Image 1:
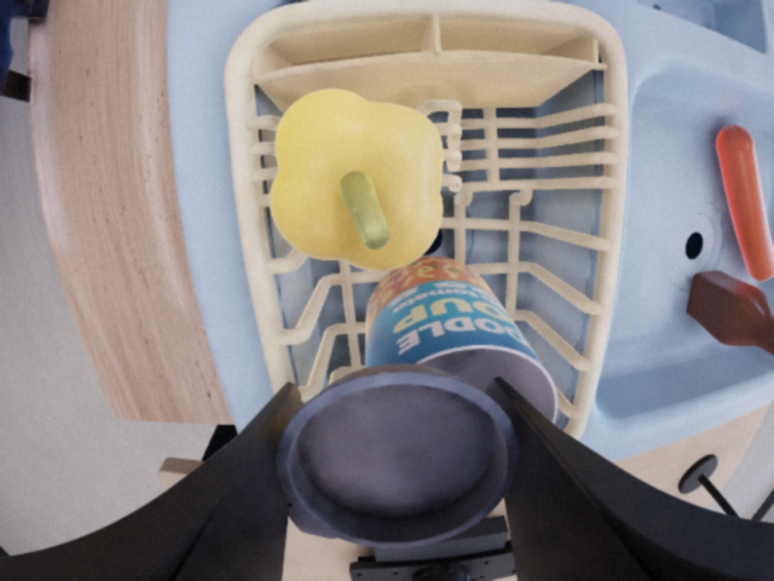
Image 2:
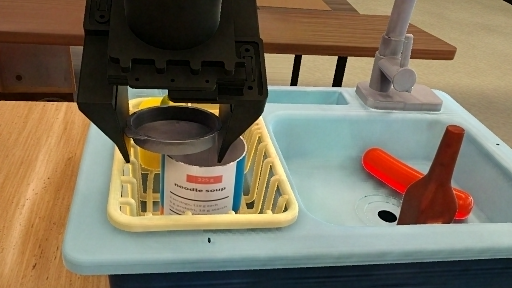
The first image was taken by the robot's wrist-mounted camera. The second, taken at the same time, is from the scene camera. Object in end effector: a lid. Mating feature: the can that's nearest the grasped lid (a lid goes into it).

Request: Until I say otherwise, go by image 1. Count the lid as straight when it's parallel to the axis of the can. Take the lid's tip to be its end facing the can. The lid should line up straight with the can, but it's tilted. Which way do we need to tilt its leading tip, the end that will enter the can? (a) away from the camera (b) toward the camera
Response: b
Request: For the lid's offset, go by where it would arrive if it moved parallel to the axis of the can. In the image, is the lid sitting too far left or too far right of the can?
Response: Left
